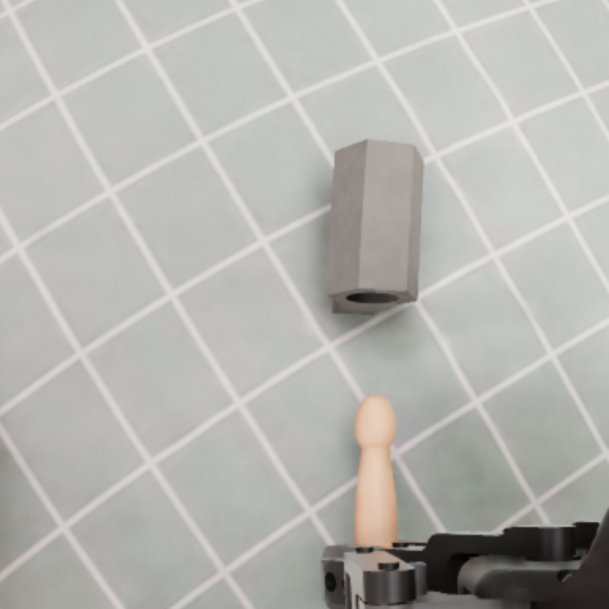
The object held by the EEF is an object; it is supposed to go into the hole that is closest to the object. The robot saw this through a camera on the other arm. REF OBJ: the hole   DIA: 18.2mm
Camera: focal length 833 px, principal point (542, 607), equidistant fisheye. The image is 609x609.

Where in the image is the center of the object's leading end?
(375, 395)

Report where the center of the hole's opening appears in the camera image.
(372, 298)

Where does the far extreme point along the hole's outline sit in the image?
(372, 303)

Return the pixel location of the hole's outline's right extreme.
(399, 298)

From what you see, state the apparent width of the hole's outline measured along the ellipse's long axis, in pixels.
53 px

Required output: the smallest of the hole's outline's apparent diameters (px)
11 px

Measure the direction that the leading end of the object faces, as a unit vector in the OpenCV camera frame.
[0.01, -0.99, -0.17]

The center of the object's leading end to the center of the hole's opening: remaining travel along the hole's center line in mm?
33.8 mm

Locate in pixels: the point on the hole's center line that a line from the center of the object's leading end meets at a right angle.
(369, 395)

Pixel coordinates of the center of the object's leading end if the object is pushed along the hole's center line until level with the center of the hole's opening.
(378, 297)

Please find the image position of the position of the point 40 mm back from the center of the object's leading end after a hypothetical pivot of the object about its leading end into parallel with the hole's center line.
(373, 513)

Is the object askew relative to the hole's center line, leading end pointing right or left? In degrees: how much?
left, 1°

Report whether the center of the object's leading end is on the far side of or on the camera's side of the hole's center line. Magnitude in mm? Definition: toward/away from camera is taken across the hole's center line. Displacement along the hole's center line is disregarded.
Unclear from this view: probably between 9.0 mm to the camera's side and 2.0 mm to the far side. A closer look or another angle would help.
